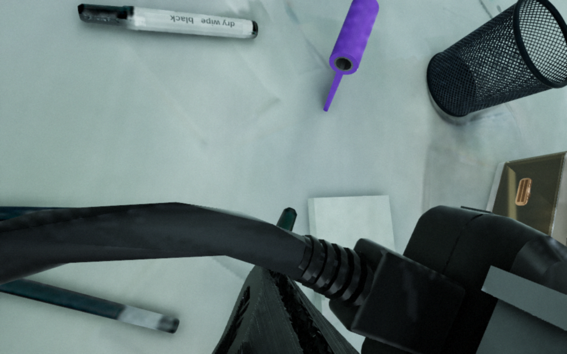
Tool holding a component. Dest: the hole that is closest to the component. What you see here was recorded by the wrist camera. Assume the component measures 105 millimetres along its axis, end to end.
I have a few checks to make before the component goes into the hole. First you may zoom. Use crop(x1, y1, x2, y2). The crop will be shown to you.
crop(170, 0, 460, 290)
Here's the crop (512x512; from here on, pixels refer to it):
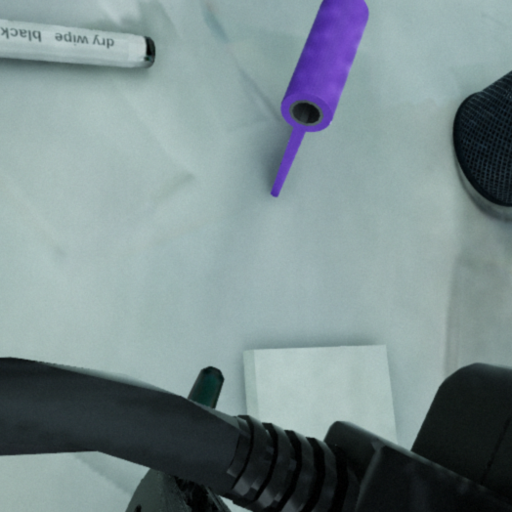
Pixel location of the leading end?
(214, 368)
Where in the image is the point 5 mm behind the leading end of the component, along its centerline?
(209, 383)
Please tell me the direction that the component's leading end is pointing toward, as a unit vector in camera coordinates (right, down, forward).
[0.36, -0.88, 0.30]
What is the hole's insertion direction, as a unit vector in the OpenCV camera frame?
[0.35, -0.89, 0.29]
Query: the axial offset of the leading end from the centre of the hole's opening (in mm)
110.4
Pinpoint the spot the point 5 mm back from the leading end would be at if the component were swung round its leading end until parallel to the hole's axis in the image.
(209, 383)
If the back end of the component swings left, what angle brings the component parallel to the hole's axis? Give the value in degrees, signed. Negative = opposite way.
-1
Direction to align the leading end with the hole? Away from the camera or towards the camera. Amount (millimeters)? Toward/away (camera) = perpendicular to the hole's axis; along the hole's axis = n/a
6.1 mm away
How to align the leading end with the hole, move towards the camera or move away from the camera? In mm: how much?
6.1 mm away
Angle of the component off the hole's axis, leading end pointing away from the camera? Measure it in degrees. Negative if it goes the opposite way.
1
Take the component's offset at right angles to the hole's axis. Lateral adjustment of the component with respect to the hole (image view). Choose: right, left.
Left
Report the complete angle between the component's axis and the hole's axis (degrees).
1
